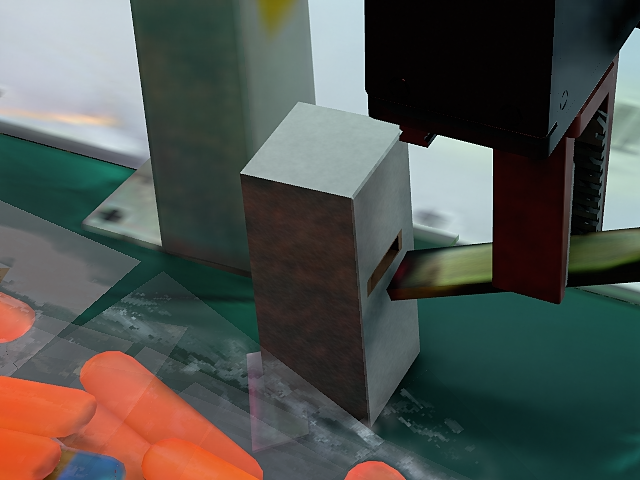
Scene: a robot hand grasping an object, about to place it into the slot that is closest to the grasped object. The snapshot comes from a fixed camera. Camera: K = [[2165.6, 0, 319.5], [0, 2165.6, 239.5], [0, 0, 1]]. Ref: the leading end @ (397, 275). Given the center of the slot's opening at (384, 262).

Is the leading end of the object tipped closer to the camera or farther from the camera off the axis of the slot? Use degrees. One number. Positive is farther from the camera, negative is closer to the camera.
14
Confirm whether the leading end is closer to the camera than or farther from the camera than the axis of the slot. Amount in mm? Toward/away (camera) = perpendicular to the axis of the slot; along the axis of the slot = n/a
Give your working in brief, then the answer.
Leading end at (397, 275), slot at (384, 262)
Gap along the axis ≈ 3.7 mm
Pushed straight in, it lands at (385, 273)
Its miss has a component of 3.3 px farther from the camera
Scale that way ≈ 1.24 px/mm
Offset = 3.3 / 1.24 = 2.7 mm
Final answer: Farther, 2.7 mm
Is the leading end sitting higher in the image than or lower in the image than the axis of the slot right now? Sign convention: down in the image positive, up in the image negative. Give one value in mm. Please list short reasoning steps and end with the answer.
Leading end at (397, 275), slot at (384, 262)
Gap along the axis ≈ 3.7 mm
Pushed straight in, it lands at (385, 273)
Its miss has a component of 9.8 px down in the image
Scale that way ≈ 3.54 px/mm
Offset = 9.8 / 3.54 = 2.8 mm
Final answer: 2.8
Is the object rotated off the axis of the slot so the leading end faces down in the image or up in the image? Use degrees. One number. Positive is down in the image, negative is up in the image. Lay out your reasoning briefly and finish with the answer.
Leading end at (397, 275)
50 mm back along its center line: (553, 260)
If it were straight, that would be at (564, 315)
The difference has a component of 50.2 px up in the image
At about 3.68 px/mm, that's 50.2 / 3.68 = 13.6 mm
Its rear end leans asin(13.6 / 50) = 16° that way, so its leading end points down in the image
Final answer: 16
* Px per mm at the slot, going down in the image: 3.5
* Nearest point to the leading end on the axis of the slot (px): (396, 265)
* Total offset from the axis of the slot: 3.9 mm
